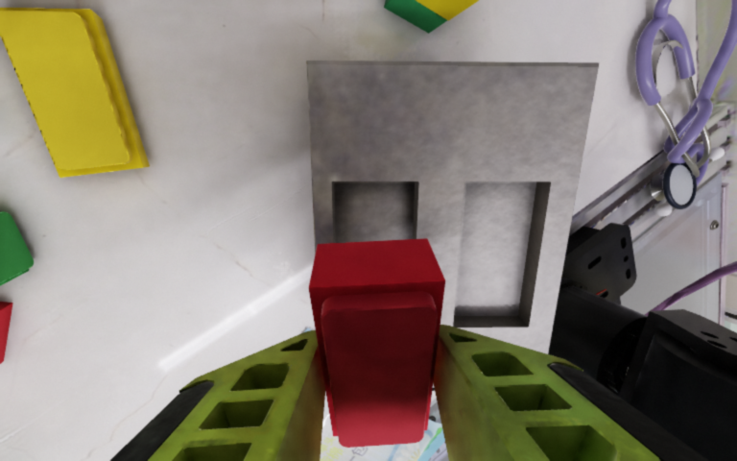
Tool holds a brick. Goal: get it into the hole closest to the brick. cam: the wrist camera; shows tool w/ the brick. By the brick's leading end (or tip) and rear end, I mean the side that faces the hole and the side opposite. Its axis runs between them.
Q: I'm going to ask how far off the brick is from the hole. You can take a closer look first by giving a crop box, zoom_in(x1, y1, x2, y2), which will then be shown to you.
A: zoom_in(200, 10, 620, 430)
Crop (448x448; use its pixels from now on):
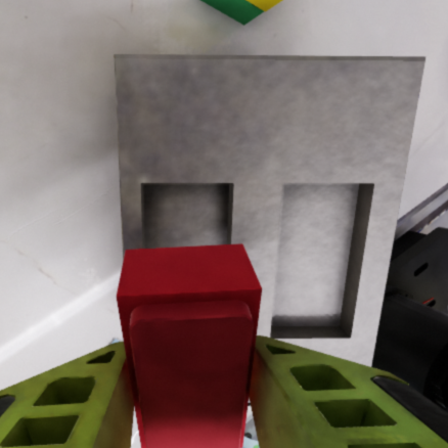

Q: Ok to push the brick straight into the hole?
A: Not yet. Swing the brick's rear end 15° to the near side, pivoting on its leading end. Twist it 2° clockwise, as seen from its rear end. Shift the brick 2.0 mm right and 9.8 mm to the near side. Then slide it straight in.

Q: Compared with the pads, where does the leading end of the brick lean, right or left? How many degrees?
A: left, 1°

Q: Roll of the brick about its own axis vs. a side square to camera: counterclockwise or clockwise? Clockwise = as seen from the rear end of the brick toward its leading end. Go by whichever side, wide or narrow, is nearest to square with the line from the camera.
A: clockwise
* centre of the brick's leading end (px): (186,332)
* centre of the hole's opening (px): (186,266)
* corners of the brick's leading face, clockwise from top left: (125,249), (243,243), (231,392), (145,397)
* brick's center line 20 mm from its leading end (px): (191,389)
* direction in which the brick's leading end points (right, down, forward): [-0.05, -0.49, 0.87]
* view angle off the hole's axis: 20°
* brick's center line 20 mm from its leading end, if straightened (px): (189,374)
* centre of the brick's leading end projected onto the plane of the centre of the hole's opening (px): (183,288)
